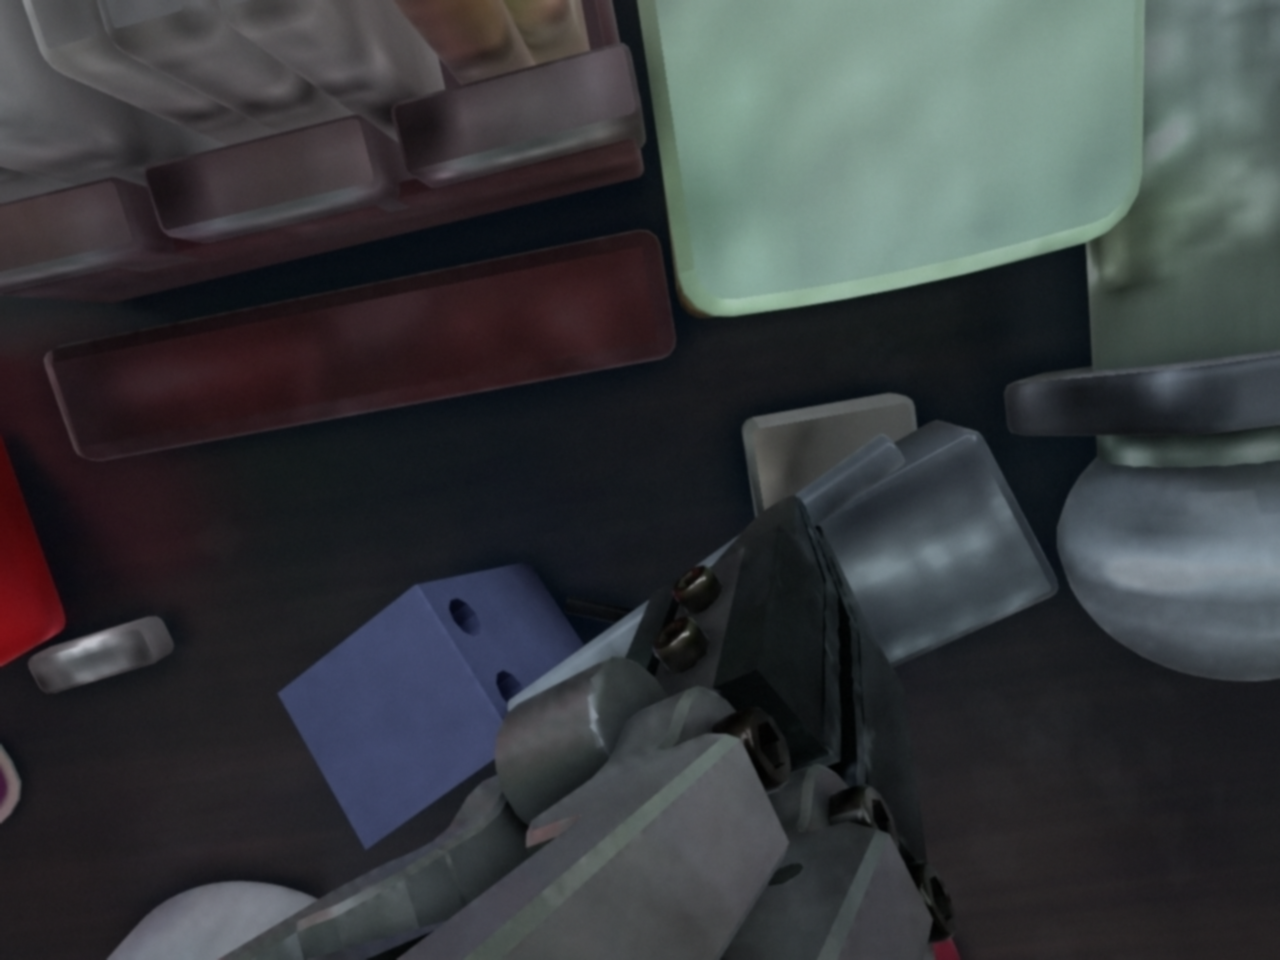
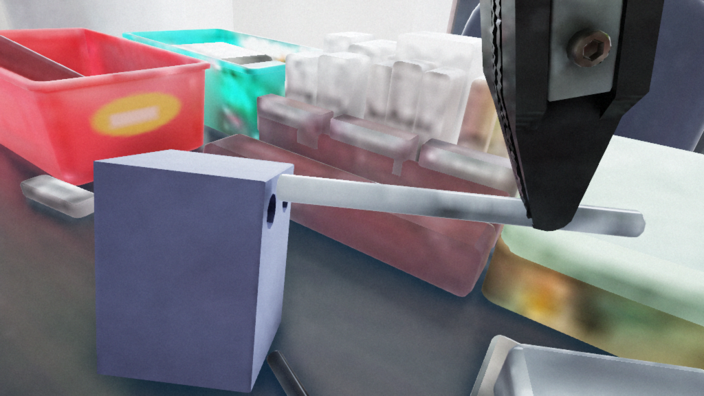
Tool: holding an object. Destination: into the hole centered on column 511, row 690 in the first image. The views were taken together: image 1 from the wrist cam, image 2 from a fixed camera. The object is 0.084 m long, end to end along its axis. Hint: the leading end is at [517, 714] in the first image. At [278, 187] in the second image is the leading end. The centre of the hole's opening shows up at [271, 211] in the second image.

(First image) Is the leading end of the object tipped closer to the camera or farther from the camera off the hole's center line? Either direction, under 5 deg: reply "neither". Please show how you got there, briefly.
Leading end at [517, 714]
50 mm back along its center line: [728, 564]
If it were straight, that would be at [728, 563]
The difference has a component of 0.6 px closer to the camera
At about 0.78 px/mm, that's 0.6 / 0.78 = 0.8 mm
Its rear end leans asin(0.8 / 50) = 1° that way, so its leading end points farther from the camera
Answer: neither
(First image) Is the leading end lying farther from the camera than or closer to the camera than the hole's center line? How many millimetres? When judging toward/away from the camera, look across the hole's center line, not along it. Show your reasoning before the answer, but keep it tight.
The first image: leading end at [517, 714], hole at [511, 690]
The second image: leading end at [278, 187], hole at [271, 211]
Let g be the gap along the axis, d the offset away from the first image's camera, and s the offset downward in the first image
s ≈ 4.5 mm
In the first image it looks -1.5 mm out along the axis: 0.88 g + 0.48 d - 0.01 s = -1.5
In the second image it looks -5.9 mm across the axis (down is positive): 0.96 d + 0.27 s = -5.9
Solving: g = 2.4 mm, d = -7.4 mm
Answer: closer, 7.4 mm
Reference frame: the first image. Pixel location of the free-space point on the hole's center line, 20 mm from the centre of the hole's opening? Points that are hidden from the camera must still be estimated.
[587, 635]
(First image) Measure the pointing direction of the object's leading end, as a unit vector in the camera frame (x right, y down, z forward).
[-0.78, 0.60, 0.18]
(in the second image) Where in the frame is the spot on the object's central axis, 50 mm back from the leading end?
[489, 209]
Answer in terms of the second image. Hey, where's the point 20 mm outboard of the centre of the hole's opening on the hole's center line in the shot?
[350, 220]
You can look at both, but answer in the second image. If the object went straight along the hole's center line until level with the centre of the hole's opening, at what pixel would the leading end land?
[269, 186]
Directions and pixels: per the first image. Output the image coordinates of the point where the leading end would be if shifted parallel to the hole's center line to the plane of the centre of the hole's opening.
[508, 721]
